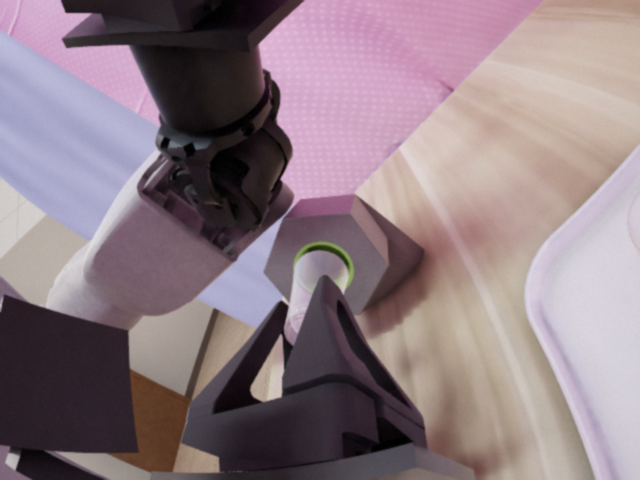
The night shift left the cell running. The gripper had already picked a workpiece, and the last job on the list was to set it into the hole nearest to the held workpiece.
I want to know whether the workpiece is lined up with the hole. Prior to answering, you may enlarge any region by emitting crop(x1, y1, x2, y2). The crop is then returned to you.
crop(270, 220, 380, 330)
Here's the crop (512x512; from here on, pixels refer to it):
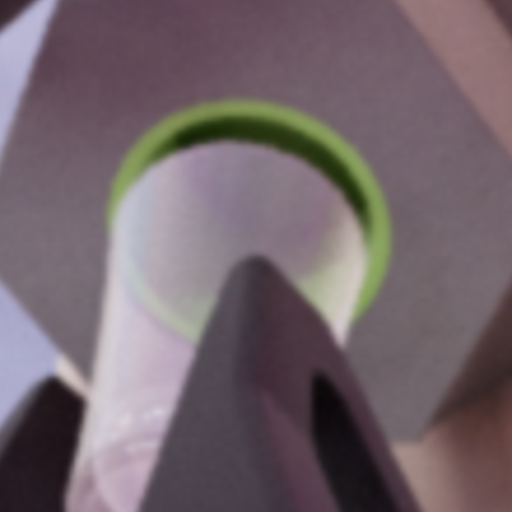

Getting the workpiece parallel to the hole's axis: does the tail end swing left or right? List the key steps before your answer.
Leading end at (237, 255)
10 mm back along its center line: (228, 297)
If it were straight, that would be at (223, 292)
The difference has a component of 6.3 px right
At about 8.07 px/mm, that's 6.3 / 8.07 = 0.8 mm
Its tail end leans asin(0.8 / 10) = 5° that way, so its leading end points left
So: left
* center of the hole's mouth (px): (247, 233)
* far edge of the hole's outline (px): (210, 333)
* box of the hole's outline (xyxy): [124, 116, 372, 341]
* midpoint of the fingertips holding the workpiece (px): (177, 353)
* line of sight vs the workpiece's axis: 32°
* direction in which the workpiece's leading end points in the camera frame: [0.11, -0.43, 0.90]
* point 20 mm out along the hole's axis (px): (221, 305)
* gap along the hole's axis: 7.5 mm
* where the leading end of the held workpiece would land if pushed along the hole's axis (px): (246, 229)
